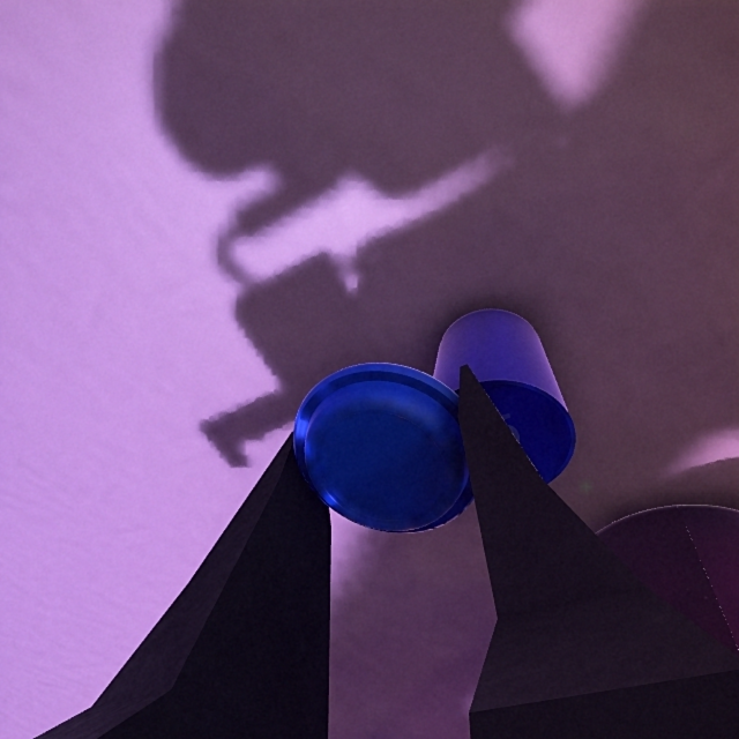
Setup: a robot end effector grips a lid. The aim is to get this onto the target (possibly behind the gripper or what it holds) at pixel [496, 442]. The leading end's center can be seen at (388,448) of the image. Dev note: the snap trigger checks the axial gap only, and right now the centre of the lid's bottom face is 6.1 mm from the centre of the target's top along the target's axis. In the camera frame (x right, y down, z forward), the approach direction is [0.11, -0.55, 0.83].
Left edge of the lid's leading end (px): (296,438)
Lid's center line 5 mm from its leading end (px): (383,462)
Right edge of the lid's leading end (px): (487,458)
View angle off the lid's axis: 35°
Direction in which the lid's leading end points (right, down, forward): [0.24, -0.43, 0.87]
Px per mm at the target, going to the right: 5.0
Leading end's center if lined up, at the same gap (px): (498,463)
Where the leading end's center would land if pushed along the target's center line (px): (391,429)
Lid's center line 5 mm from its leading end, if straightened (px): (386,465)
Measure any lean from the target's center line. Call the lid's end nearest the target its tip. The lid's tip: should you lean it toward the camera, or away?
toward
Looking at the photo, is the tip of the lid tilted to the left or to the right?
To the right.
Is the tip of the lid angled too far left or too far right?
Too far right
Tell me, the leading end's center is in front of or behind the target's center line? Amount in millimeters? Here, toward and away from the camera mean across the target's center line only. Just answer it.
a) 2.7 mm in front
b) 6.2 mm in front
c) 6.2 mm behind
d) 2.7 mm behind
a
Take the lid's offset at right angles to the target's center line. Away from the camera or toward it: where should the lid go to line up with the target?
Away from it
